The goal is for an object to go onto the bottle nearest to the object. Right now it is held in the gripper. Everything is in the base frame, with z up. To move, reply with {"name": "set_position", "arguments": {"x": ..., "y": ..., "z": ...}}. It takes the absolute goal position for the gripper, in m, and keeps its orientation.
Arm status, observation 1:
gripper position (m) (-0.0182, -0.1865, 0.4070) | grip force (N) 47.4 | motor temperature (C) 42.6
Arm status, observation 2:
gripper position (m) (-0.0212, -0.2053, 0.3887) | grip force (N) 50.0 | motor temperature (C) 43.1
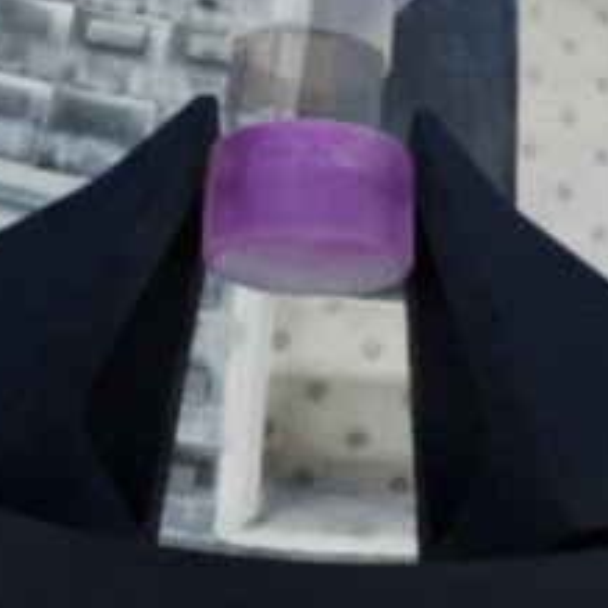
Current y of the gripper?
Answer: -0.2053

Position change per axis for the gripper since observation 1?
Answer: (-0.0030, -0.0188, -0.0183)
